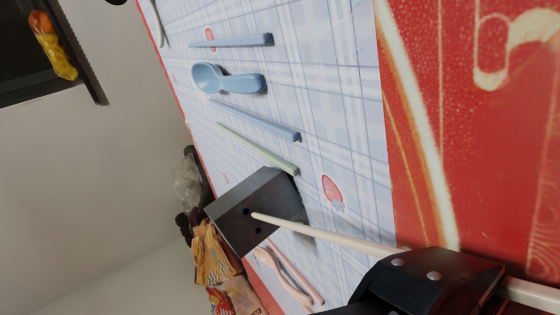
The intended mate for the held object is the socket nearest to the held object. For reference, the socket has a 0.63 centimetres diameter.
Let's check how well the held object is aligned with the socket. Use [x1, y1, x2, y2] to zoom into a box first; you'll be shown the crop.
[200, 150, 300, 250]
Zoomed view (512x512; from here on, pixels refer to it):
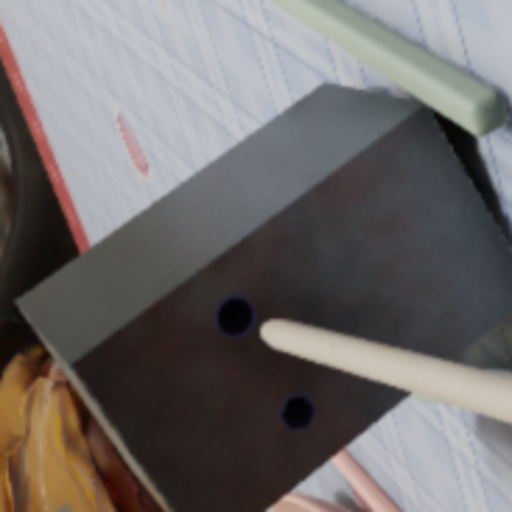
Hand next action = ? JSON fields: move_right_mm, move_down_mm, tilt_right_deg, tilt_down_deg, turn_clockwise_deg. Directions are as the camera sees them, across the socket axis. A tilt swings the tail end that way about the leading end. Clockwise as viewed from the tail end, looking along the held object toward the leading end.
{"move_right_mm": -3.2, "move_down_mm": -1.2, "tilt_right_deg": -12, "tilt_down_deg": 3, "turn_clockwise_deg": 0}
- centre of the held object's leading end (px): [264, 329]
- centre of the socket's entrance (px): [235, 316]
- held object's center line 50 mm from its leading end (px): [442, 380]
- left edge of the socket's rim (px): [217, 318]
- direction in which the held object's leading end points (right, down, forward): [-0.59, 0.00, 0.81]
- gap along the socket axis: 6.0 mm
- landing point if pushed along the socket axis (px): [253, 321]
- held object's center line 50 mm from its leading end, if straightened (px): [378, 407]
